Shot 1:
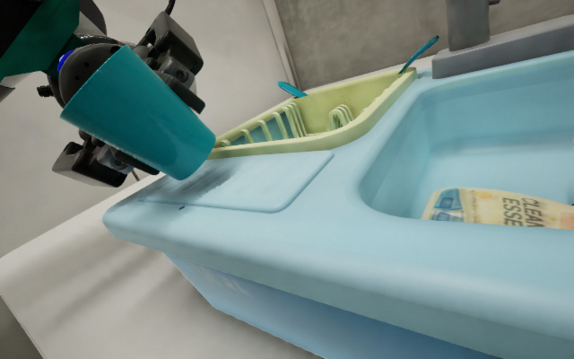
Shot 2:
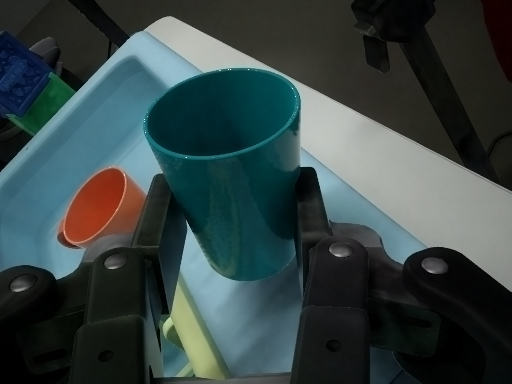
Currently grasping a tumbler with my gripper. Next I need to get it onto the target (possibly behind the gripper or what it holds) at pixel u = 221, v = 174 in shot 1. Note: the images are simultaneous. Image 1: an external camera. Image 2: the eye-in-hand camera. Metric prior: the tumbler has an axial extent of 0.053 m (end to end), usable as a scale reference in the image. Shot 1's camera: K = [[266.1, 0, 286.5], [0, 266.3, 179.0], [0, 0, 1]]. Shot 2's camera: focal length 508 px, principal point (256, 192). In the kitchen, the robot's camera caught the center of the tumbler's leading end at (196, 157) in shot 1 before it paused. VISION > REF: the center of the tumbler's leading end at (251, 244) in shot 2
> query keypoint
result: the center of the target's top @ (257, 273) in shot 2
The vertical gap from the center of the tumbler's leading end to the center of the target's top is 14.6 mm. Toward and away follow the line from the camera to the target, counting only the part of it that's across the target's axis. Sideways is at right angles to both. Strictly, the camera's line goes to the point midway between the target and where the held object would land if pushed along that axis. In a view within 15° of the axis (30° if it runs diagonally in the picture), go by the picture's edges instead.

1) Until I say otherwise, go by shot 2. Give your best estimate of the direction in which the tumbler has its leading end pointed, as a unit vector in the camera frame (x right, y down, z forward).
[0.14, 0.73, 0.67]
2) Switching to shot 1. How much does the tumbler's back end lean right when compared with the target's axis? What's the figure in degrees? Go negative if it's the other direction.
-26
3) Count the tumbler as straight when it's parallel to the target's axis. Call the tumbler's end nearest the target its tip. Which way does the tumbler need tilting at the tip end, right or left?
Left
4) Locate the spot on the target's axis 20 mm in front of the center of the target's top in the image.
(205, 141)
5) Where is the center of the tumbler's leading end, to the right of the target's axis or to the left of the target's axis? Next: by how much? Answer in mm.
8 mm left
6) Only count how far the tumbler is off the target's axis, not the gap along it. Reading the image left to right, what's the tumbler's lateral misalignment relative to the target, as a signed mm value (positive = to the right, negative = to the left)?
-8 mm
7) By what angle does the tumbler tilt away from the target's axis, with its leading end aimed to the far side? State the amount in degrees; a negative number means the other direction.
8
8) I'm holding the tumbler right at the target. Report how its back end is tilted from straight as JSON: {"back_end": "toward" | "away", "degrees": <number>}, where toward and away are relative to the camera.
{"back_end": "toward", "degrees": 8}
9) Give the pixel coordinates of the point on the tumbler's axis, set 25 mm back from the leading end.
(154, 125)
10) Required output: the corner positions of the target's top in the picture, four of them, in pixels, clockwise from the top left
(132, 197), (195, 160), (338, 145), (277, 206)
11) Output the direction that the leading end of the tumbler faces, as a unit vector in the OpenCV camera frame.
[0.62, 0.56, 0.55]
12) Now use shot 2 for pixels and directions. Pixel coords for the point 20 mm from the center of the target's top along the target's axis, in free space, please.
(222, 246)
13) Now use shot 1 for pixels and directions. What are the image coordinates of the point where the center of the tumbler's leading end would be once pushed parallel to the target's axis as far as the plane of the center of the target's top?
(208, 181)
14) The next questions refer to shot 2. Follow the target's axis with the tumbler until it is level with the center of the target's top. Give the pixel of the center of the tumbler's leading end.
(276, 264)
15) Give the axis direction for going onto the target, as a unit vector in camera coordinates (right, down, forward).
[0.57, 0.54, 0.62]
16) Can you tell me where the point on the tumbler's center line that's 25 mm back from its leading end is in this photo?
(239, 188)
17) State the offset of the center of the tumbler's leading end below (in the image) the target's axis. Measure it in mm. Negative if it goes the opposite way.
-7
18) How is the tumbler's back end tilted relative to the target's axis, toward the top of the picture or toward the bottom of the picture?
Up
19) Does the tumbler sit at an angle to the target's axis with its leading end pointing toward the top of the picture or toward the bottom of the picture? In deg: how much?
24 degrees down
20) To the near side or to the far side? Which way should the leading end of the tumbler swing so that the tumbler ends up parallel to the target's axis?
Near side
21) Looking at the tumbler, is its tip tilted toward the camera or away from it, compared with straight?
away
